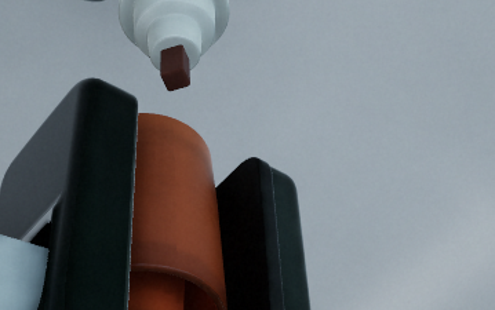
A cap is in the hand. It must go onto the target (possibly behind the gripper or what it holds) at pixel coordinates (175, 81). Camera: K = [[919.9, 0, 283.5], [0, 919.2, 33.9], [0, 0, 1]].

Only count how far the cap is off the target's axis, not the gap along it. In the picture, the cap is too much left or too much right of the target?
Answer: Too much left

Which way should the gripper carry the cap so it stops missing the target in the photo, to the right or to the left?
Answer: It should carry it to the right.

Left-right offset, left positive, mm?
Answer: 4.4 mm

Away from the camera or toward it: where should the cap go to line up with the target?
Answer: Toward it

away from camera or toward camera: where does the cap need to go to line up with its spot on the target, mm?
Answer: toward camera, 1.8 mm

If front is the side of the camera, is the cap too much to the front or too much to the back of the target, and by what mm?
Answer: Too much to the back, 1.8 mm.
